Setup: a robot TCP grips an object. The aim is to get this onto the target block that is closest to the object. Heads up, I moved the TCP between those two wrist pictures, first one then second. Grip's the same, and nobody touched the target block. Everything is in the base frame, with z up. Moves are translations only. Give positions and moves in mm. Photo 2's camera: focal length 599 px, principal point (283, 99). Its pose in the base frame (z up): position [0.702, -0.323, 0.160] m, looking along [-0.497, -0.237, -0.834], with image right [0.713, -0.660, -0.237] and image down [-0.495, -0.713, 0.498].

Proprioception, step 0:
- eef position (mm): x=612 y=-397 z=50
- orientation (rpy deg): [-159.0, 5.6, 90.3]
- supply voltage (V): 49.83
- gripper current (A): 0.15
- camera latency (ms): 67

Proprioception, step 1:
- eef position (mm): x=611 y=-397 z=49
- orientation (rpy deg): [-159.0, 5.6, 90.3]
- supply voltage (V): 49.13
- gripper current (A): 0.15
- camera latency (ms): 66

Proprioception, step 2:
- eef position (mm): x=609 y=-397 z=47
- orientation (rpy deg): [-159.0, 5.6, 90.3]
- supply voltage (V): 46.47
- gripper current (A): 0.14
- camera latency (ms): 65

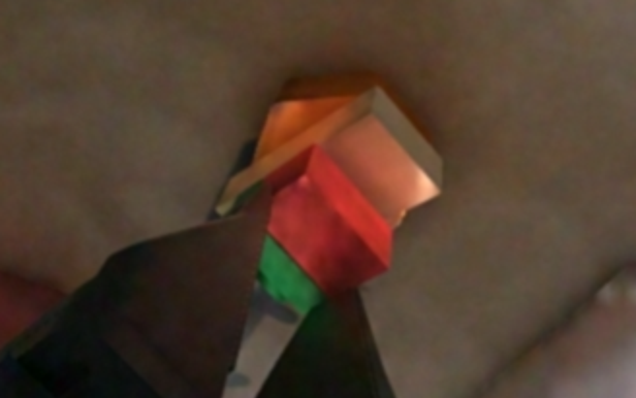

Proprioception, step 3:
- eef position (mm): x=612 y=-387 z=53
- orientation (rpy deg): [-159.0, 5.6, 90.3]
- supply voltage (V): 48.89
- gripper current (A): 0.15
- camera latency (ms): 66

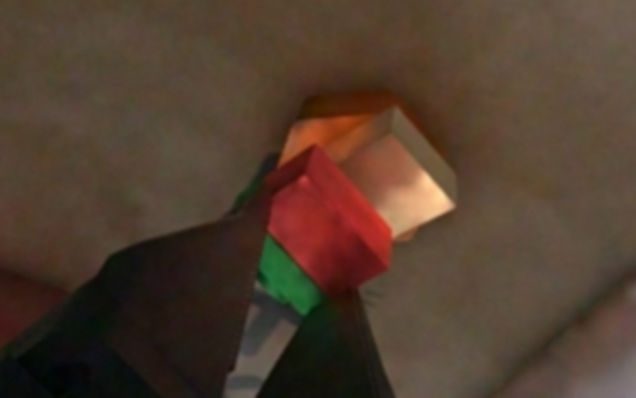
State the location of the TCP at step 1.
x=611 y=-397 z=49
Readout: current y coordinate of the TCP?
-387
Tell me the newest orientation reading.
[-159.0, 5.6, 90.3]
